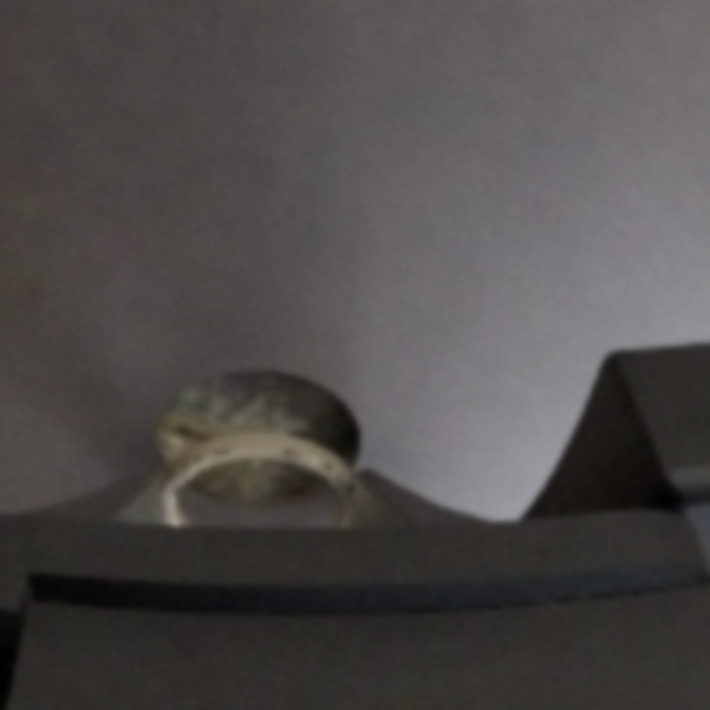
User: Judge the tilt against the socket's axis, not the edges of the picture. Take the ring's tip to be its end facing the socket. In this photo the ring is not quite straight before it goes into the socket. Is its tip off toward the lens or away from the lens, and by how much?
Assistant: Toward the lens, 3°
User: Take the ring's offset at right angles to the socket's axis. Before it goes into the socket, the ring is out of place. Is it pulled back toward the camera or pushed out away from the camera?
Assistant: Pushed out
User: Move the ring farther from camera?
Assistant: No
